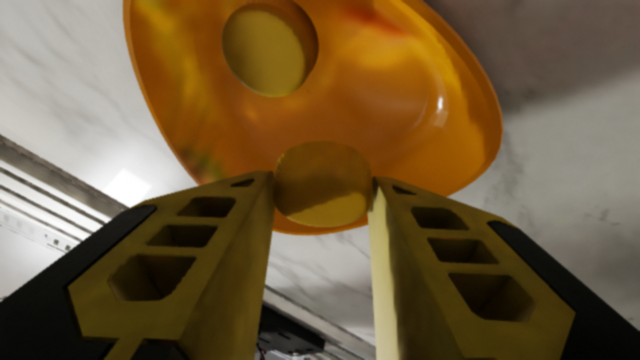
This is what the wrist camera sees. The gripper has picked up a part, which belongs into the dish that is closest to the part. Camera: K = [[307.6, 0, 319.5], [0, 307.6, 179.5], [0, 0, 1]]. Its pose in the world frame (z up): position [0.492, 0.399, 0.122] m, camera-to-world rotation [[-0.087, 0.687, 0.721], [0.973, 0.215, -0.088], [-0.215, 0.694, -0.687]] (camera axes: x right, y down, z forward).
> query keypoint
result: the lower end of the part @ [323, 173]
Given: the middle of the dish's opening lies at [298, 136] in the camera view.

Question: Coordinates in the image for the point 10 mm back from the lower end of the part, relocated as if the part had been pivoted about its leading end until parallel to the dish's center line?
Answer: [316, 196]

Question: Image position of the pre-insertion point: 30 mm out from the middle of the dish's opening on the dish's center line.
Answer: [266, 208]

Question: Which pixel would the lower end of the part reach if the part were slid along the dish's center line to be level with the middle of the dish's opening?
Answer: [327, 160]

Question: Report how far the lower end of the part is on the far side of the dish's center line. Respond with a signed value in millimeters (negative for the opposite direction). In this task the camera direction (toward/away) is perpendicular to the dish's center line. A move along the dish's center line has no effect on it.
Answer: 5.5

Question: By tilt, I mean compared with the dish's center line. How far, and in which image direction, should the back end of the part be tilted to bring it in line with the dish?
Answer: 12° to the left

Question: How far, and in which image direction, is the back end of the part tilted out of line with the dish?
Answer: 12° to the right

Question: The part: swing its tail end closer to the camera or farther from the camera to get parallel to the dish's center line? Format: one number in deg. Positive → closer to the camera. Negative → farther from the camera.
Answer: 5

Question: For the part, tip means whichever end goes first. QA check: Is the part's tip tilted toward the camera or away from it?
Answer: The tip is tilted 5° toward the camera.

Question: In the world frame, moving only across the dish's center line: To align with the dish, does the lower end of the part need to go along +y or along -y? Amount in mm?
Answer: -y, 10.2 mm

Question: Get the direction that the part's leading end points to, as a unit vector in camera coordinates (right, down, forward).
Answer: [0.04, -0.81, 0.59]

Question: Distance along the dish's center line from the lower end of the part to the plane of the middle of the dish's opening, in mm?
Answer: 6.0 mm

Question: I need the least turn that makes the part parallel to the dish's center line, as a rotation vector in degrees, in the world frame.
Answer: [11, -8, 0]

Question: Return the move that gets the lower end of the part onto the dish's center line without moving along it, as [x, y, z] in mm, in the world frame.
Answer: [-7.7, -10.2, 0.0]

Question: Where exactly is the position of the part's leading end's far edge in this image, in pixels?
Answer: [311, 197]

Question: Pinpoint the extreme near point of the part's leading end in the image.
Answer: [338, 142]

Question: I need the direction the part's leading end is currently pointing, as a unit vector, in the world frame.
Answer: [-0.13, -0.19, -0.97]
